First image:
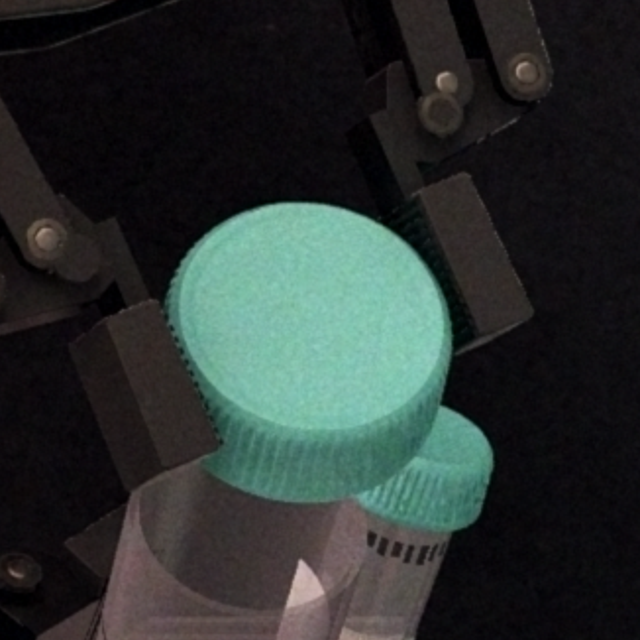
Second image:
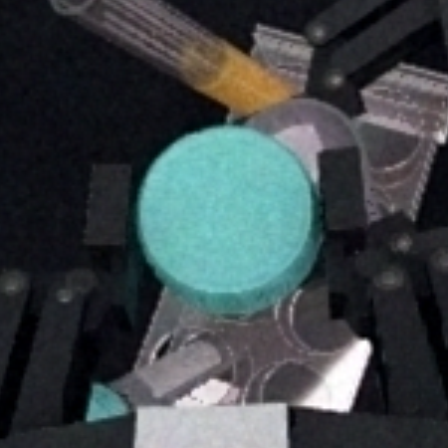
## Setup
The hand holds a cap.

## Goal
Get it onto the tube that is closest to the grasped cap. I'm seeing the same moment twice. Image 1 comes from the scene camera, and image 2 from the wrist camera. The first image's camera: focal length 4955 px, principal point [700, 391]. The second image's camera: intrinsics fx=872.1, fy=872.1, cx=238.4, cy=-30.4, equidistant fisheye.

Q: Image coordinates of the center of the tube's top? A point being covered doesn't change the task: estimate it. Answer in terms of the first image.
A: [249, 520]
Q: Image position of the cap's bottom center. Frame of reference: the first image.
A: [296, 378]
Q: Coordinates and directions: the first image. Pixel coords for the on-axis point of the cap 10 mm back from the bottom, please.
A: [307, 333]
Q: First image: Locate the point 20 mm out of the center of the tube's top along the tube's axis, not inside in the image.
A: [279, 411]
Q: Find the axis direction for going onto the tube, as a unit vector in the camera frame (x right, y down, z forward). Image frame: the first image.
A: [-0.24, 0.64, 0.73]
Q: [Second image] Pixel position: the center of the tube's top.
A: [296, 164]
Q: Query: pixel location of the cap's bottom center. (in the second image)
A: [232, 227]
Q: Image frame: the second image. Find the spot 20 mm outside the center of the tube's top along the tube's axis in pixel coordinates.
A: [282, 142]
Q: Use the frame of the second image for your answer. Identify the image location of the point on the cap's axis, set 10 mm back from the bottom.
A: [227, 214]
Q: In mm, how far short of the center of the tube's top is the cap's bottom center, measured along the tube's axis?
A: 6.0 mm
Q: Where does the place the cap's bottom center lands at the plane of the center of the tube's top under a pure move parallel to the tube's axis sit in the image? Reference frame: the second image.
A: [238, 231]
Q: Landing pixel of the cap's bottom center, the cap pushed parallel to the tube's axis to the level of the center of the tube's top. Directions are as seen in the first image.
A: [287, 410]
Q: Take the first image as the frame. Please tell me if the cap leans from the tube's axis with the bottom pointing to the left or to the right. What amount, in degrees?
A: Right, 1°
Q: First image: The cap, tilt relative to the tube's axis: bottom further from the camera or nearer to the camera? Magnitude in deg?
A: Further, 9°
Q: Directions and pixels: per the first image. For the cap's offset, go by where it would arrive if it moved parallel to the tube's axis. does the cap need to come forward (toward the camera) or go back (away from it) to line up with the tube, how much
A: forward, 17.9 mm
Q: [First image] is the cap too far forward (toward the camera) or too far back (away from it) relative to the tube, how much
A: too far back, 17.9 mm
